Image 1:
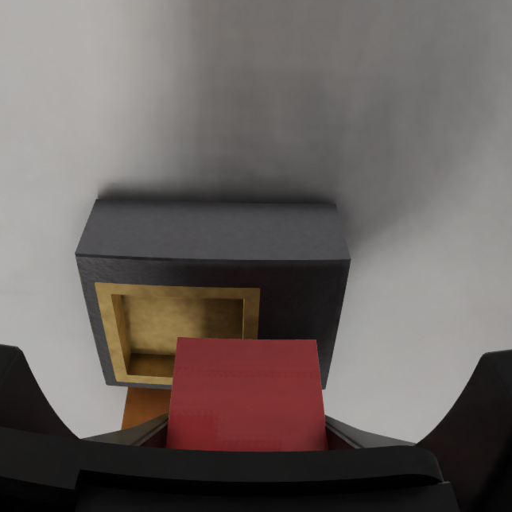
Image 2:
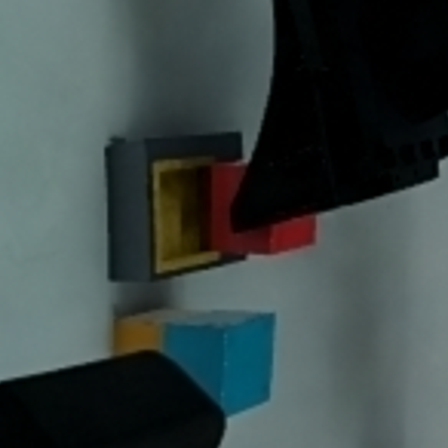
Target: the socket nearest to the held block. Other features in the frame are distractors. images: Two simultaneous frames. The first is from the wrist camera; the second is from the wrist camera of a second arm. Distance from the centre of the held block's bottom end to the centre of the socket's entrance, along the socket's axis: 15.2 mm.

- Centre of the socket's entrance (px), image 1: (180,341)
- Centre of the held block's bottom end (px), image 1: (245,376)
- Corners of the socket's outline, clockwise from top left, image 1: (110,293), (244,298), (242,379), (127,374)
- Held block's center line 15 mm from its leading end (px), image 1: (245,416)
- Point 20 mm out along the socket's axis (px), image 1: (176,388)
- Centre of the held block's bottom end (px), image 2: (234,204)
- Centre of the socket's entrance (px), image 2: (187,212)
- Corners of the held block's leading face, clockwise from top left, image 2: (211,165), (256,159), (256,241), (209,251)
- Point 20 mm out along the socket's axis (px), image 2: (216,210)
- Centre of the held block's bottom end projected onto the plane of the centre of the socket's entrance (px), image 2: (213,206)
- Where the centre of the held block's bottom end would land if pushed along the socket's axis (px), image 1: (244,340)
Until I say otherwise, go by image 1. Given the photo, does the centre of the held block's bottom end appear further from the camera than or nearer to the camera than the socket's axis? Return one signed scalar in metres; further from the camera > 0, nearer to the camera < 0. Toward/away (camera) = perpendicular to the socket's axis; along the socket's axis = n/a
-0.0019
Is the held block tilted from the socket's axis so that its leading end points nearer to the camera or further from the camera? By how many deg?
4.0° nearer
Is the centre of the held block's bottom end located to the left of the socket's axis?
No
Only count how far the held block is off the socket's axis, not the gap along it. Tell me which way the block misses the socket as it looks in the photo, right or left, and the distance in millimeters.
Right, 21.3 millimeters
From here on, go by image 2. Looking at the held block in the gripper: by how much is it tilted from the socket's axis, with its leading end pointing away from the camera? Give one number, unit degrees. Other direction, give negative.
0.7
